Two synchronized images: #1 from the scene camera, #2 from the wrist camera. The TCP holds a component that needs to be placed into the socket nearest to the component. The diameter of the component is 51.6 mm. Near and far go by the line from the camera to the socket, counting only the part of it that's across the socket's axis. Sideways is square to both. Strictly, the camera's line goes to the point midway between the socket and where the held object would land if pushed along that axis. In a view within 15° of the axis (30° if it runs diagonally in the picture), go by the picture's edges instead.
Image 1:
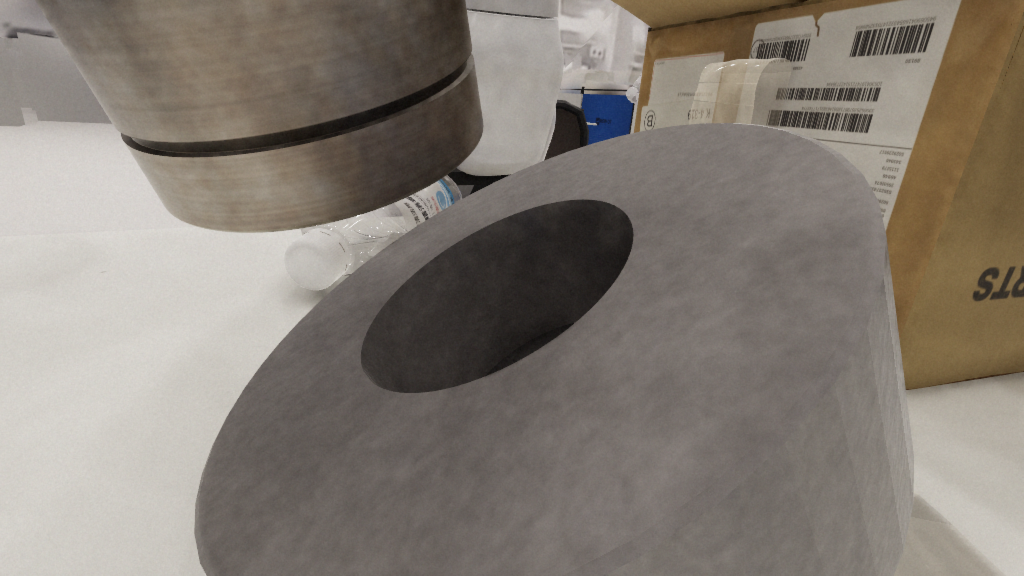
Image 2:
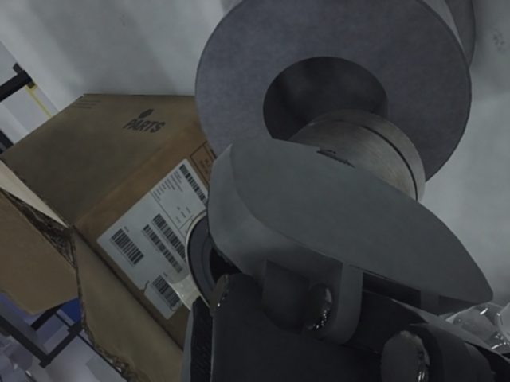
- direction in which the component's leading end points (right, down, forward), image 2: [0.52, -0.47, 0.71]
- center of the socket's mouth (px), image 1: (489, 280)
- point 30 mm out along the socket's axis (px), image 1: (398, 126)
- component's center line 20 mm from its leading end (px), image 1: (284, 17)
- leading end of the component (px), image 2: (354, 173)
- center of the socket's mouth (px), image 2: (324, 115)

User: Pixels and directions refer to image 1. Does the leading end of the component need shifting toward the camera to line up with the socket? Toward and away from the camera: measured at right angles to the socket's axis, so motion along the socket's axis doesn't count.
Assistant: yes

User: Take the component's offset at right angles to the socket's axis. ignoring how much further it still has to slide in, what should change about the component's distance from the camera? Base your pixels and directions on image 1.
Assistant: make it closer
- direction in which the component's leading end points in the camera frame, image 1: [0.11, 0.77, 0.63]
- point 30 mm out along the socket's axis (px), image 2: (318, 157)

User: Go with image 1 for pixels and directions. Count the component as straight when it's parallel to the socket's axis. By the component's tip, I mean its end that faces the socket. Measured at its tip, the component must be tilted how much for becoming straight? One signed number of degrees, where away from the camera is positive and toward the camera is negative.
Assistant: -16°

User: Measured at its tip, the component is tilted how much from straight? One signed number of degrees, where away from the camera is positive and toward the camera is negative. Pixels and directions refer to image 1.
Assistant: +16°
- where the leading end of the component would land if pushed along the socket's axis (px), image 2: (357, 128)
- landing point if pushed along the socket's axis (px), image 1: (427, 292)

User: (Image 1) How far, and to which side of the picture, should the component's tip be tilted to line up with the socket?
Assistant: 15° to the right
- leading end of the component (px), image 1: (331, 149)

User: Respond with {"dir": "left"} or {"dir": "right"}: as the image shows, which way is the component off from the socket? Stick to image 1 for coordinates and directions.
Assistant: {"dir": "left"}

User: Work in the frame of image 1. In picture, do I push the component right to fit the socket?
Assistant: Yes
